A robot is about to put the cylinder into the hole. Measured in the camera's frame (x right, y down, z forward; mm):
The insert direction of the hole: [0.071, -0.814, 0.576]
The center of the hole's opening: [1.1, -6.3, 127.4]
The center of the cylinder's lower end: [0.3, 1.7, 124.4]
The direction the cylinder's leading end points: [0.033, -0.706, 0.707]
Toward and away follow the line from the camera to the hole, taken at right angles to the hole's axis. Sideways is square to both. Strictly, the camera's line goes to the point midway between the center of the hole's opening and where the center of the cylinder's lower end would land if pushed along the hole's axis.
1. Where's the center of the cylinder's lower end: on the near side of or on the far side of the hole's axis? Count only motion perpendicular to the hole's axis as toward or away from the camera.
Far side
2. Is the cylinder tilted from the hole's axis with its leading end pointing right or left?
Left
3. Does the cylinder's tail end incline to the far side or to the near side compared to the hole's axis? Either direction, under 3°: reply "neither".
Near side
